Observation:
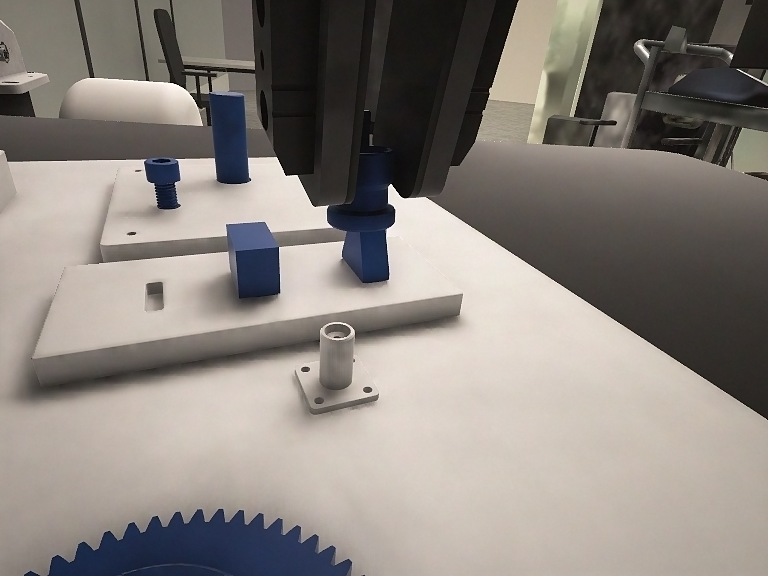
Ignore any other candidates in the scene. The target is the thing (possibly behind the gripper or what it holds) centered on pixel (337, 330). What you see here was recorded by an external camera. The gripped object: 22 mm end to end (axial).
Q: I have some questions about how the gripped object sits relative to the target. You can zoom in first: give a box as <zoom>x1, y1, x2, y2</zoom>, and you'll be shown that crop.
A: <zoom>230, 90, 520, 380</zoom>
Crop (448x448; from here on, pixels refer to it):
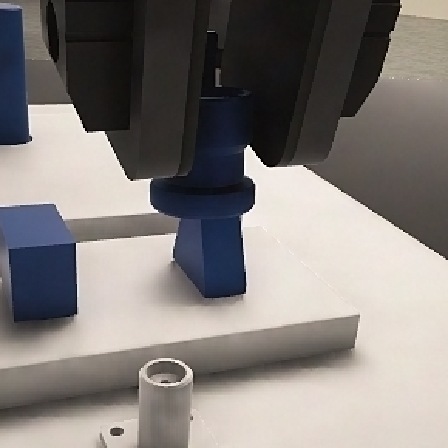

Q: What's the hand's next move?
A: Tilt the gripped object's rear end 3 degrees right and 4 degrees toward the camera, pivoting on its bottom. Move the gripped object 4.2 mm left and 1.4 mm toward the camera. Then push it straight on.
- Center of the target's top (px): (166, 372)
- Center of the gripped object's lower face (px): (202, 204)
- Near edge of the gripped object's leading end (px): (202, 220)
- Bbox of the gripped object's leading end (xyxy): [150, 191, 254, 220]
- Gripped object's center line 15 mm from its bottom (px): (203, 93)
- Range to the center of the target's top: 11.1 cm
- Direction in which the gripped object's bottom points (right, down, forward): [-0.02, 0.91, 0.41]
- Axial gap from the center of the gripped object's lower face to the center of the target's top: 26.9 mm
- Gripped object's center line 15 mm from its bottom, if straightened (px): (208, 94)
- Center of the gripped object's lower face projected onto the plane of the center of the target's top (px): (193, 368)
